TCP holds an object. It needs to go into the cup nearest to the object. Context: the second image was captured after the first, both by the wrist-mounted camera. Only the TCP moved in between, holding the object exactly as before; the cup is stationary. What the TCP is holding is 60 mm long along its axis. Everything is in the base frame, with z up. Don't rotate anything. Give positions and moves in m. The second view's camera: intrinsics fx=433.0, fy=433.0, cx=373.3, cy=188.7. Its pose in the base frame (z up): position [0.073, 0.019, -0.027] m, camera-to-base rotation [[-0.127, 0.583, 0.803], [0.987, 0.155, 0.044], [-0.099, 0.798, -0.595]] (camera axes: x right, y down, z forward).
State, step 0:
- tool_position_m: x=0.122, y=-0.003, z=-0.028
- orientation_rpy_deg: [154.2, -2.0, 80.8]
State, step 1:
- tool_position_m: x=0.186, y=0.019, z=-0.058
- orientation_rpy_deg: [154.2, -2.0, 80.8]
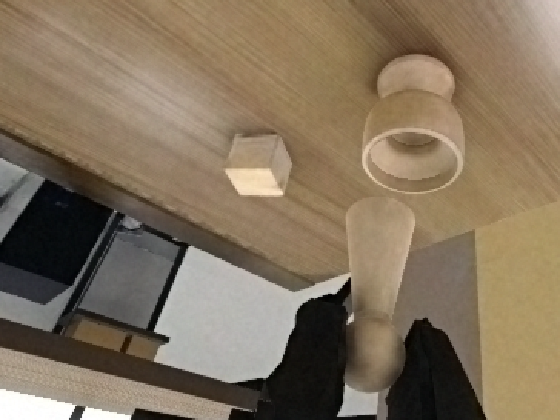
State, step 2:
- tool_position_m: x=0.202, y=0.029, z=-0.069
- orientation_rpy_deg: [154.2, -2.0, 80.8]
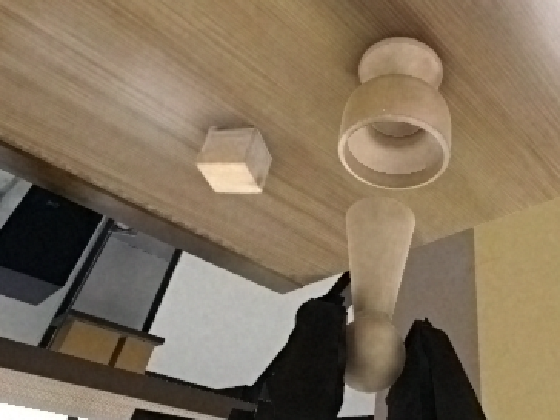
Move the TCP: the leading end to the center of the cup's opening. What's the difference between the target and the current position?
x=0.007, y=0.003, z=-0.037
